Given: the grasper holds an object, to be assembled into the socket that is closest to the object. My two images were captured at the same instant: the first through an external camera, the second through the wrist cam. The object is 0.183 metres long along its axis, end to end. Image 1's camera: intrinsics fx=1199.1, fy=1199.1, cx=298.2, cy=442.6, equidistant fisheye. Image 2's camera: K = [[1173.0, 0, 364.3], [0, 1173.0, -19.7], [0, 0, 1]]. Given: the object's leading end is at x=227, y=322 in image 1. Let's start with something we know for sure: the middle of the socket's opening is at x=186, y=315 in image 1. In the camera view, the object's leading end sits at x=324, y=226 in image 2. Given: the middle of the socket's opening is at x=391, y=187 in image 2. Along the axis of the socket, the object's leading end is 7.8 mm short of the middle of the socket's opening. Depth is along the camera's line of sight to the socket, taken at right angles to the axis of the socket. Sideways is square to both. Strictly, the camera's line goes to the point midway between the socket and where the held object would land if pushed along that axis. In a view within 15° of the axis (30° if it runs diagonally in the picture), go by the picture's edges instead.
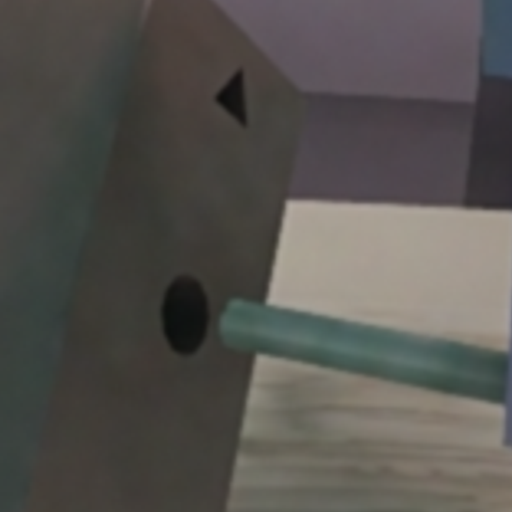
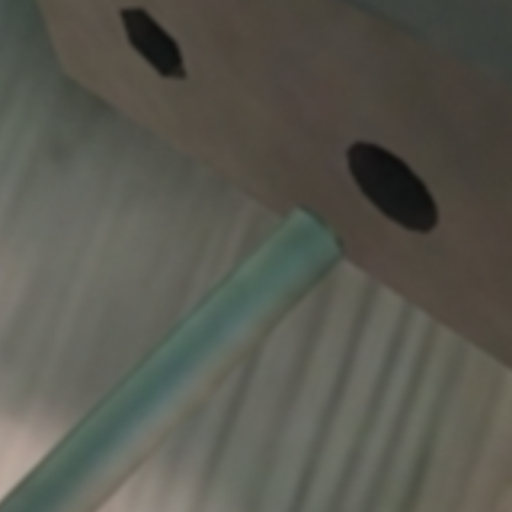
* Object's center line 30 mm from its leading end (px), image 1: x=447, y=366
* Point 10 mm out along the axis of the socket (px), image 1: x=248, y=315
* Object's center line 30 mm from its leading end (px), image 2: x=69, y=485
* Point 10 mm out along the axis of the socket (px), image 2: x=322, y=259
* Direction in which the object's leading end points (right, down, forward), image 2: [0.69, -0.64, 0.33]
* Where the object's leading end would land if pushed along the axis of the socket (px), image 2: x=378, y=171
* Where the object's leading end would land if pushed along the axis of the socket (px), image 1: x=178, y=322
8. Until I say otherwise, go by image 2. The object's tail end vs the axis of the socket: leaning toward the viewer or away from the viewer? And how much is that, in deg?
Away, 12.7 degrees
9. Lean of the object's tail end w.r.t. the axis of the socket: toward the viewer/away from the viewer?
Away
